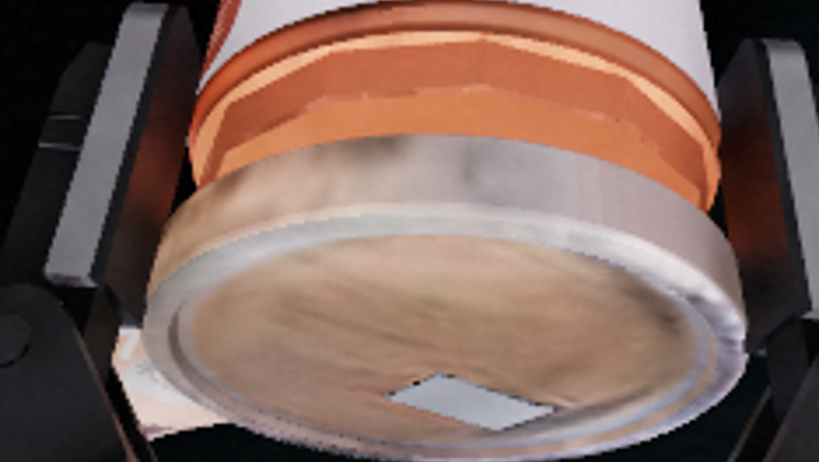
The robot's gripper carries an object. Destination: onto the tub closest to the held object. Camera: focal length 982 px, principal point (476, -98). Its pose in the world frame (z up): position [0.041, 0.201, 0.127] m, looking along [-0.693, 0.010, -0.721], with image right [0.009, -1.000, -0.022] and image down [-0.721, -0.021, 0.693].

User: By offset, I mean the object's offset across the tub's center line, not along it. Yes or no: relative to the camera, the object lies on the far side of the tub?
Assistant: Yes

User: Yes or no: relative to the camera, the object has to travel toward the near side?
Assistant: Yes

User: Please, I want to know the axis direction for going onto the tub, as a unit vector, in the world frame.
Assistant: [0.00, 0.00, -1.00]

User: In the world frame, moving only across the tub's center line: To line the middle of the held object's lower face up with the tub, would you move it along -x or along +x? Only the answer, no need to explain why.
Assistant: +x

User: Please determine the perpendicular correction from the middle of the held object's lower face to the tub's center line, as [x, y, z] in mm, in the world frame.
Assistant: [4.4, -0.6, 0.0]

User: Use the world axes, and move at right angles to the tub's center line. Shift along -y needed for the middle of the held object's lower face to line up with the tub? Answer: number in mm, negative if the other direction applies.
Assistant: 1

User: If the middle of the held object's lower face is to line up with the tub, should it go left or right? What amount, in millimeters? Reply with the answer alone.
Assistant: Right, 1 mm
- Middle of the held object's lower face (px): (446, 293)
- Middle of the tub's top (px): (452, 236)
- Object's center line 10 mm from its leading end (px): (443, 362)
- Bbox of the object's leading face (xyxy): [156, 132, 738, 401]
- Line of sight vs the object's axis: 65°
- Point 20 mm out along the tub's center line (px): (447, 373)
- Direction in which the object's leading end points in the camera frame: [0.02, -0.69, 0.73]
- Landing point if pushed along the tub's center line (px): (448, 250)
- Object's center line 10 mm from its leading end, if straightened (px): (443, 362)
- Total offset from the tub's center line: 4 mm
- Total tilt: 0°
